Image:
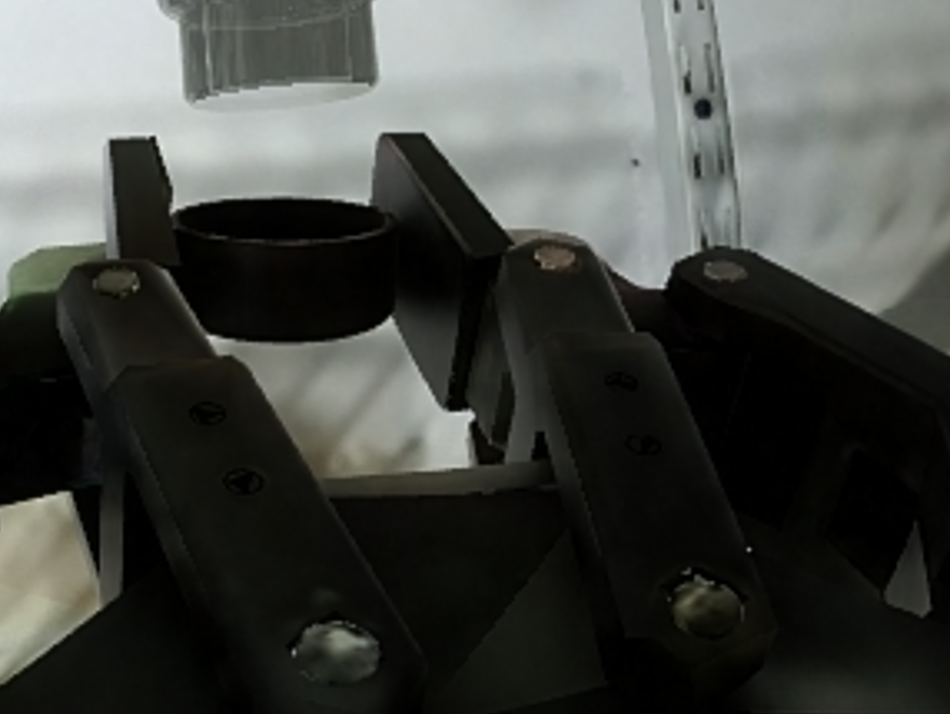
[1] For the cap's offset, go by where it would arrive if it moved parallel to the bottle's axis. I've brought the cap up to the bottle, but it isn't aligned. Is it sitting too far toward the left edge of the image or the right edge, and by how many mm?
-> The left edge, 1 mm

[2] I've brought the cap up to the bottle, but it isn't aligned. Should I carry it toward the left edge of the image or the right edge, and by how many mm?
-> The right edge, 1 mm

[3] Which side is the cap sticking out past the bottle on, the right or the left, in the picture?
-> left

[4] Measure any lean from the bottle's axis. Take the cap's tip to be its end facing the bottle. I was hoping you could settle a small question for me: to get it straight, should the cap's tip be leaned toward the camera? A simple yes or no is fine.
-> No

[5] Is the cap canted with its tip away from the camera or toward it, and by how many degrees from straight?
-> Tip toward the camera, 14°

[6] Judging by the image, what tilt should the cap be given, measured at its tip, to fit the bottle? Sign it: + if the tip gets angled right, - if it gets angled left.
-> -5°

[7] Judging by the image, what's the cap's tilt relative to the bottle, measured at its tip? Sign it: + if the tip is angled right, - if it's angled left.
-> 5°
